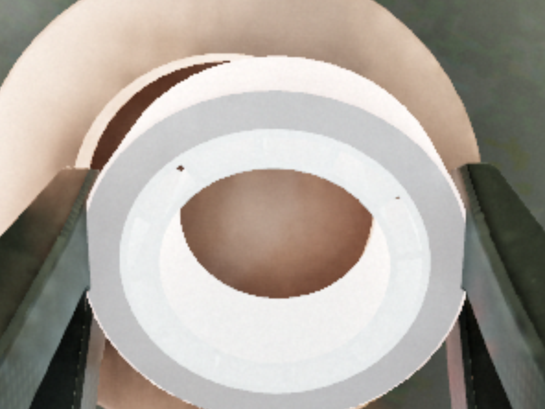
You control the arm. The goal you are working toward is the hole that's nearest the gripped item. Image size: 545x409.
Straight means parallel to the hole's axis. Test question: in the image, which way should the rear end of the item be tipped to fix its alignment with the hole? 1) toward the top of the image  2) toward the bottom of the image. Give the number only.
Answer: 1
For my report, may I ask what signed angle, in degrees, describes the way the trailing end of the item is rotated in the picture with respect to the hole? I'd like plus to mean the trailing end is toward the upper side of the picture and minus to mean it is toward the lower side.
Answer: -17.7°
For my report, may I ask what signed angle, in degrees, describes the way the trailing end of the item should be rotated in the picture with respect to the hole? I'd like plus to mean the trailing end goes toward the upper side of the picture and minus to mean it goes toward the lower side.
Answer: +17.7°
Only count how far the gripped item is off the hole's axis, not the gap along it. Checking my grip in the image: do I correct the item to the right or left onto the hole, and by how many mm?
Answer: Left, 8 mm
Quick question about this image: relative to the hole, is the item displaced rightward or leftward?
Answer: It's displaced rightward.
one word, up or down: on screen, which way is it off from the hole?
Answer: down
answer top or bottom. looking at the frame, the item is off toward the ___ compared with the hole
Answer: bottom
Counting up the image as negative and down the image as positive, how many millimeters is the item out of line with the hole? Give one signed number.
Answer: +1 mm
